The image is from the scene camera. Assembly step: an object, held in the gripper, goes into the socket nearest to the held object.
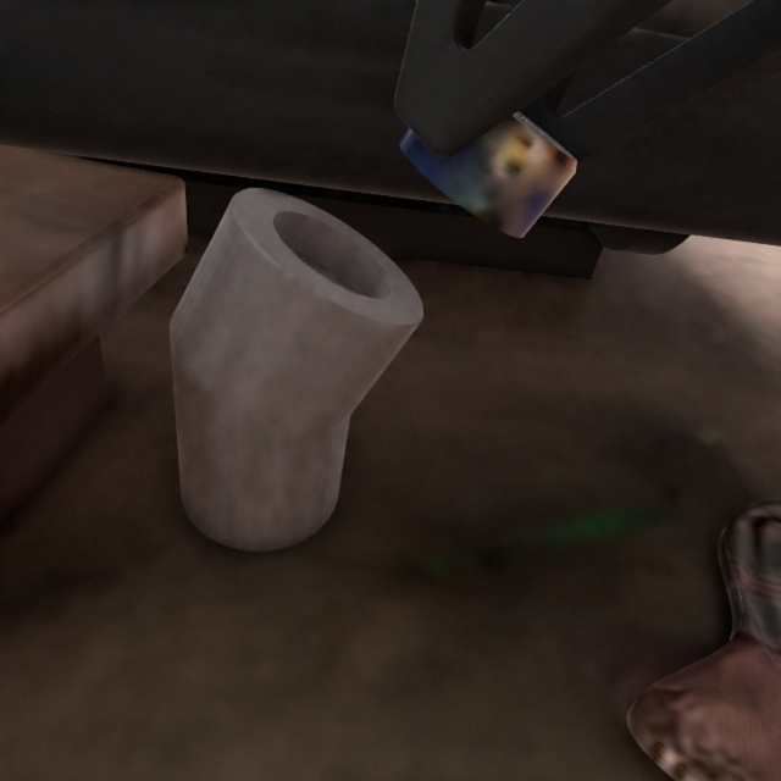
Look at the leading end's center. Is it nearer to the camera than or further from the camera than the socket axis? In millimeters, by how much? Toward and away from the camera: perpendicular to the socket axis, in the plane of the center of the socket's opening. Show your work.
Leading end at (463, 188), socket at (335, 253)
Gap along the axis ≈ 29.3 mm
Pushed straight in, it lands at (381, 304)
Its miss has a component of 15.5 px nearer to the camera
Scale that way ≈ 1.55 px/mm
Offset = 15.5 / 1.55 = 10.0 mm
Final answer: 10.0 mm nearer

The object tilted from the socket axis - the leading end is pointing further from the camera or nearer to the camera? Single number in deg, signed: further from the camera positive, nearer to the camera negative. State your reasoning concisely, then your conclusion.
If it were straight, the object would be seen about 82° from end-on
It's seen about 80° from end-on
Its rear end leans 82 - 80 = 2° nearer to the camera, so its leading end points further from the camera
Final answer: 2
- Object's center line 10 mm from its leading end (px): (495, 142)
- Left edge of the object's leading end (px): (399, 140)
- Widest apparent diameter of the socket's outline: 141 px
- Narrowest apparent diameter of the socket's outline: 46 px
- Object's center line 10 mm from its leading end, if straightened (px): (495, 142)
